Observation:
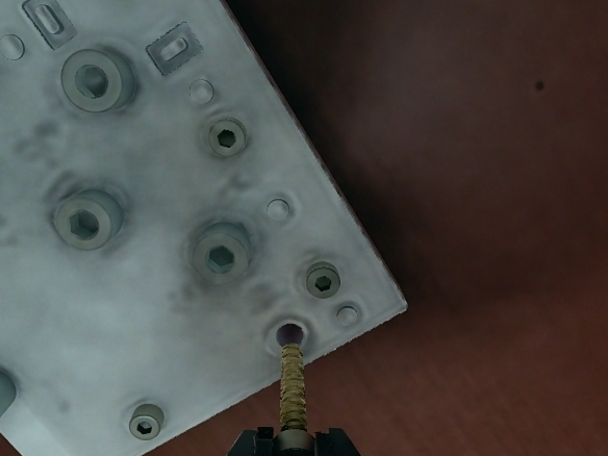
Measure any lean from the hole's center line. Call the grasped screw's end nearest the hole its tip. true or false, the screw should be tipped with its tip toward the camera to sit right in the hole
false
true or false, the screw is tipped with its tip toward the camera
true
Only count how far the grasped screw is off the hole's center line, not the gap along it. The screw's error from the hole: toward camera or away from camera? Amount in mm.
Toward camera, 3.2 mm.
